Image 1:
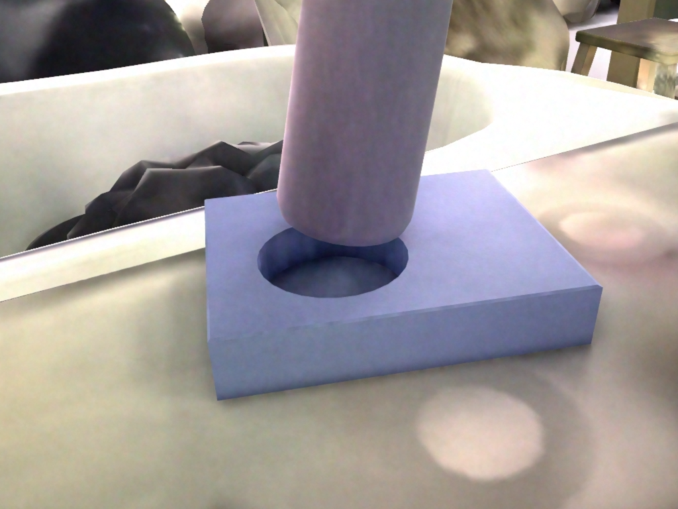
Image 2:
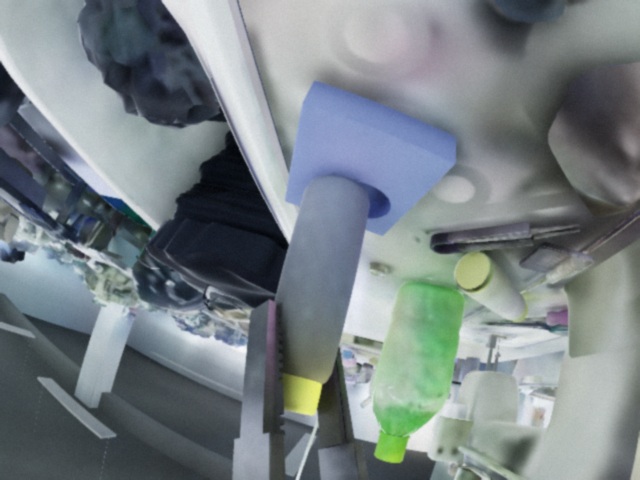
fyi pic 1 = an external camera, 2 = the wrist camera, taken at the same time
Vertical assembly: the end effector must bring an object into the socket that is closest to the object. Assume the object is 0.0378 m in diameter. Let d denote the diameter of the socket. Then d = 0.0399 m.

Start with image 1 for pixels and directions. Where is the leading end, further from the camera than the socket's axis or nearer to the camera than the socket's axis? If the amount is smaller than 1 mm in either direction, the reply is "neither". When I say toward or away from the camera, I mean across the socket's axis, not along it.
Further
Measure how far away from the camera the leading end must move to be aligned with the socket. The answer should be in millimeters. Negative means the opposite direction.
-13.6
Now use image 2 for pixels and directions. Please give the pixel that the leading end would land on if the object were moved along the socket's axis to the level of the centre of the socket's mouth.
(339, 189)
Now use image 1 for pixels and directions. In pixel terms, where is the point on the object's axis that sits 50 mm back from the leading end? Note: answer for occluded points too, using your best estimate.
(372, 31)
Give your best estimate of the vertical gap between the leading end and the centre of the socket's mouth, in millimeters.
4.9 mm
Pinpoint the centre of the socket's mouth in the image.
(332, 254)
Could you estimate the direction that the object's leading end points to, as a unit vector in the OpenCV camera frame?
[-0.13, 0.85, 0.52]
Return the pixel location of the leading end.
(343, 214)
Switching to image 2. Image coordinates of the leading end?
(337, 196)
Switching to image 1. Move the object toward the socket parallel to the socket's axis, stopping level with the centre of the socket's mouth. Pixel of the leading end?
(343, 229)
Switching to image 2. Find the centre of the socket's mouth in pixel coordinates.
(357, 201)
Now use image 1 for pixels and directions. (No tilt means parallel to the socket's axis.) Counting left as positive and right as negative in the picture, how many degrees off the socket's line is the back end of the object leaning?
-10°
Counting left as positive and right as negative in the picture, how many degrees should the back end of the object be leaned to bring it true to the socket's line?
10°
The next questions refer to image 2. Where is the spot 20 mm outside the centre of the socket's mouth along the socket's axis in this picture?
(349, 230)
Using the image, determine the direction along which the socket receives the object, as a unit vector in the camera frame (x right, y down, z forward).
[0.28, -0.88, 0.38]
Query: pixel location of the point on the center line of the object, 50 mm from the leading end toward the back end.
(318, 273)
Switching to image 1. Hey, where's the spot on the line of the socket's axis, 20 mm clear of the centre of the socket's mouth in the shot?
(329, 186)
